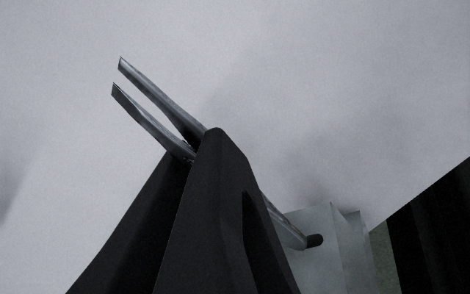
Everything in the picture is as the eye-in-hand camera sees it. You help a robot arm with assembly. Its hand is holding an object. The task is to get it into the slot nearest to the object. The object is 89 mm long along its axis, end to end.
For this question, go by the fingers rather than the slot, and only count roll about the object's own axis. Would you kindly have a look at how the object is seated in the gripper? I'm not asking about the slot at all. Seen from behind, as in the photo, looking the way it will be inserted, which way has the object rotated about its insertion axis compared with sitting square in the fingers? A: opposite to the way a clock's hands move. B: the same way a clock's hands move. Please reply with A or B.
B
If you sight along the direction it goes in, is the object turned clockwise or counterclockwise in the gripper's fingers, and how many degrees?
Clockwise, 8 degrees
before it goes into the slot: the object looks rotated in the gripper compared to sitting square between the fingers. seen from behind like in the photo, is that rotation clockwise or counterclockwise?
clockwise
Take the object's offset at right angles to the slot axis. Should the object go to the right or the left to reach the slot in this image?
The right
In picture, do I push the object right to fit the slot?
Yes
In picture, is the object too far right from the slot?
No
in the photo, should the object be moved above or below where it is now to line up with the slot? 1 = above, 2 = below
1
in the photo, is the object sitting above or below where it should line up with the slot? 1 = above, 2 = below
2
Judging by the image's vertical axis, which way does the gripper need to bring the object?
Up
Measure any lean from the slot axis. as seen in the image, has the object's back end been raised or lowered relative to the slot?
it's been raised.
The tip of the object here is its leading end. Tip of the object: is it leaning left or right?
Right.
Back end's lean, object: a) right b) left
b
